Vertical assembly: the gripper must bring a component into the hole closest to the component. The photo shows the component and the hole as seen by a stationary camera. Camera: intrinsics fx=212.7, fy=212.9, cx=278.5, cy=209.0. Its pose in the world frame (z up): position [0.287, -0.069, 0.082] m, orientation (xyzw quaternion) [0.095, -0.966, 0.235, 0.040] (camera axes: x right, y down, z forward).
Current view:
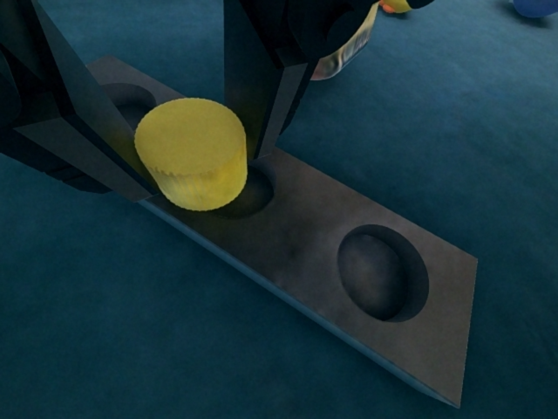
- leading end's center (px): (204, 173)
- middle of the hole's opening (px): (234, 179)
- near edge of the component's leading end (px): (211, 210)
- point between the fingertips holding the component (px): (193, 138)
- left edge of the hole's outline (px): (189, 186)
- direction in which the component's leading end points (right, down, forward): [-0.12, 0.44, 0.89]
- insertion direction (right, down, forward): [-0.12, 0.45, 0.89]
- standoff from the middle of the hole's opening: 1.4 mm
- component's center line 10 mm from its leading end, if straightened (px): (198, 154)
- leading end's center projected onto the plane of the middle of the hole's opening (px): (205, 175)

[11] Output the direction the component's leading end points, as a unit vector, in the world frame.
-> [0.00, -0.01, -1.00]

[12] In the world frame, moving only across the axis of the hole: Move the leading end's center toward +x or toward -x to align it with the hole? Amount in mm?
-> 10.4 mm -x

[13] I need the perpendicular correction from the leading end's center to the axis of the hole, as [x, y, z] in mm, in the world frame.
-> [-10.4, -1.1, 0.0]

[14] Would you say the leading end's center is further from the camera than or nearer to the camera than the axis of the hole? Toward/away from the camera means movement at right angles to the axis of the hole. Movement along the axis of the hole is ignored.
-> further

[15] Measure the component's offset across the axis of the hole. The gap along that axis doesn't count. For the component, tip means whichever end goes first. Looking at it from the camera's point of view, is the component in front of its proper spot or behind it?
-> behind
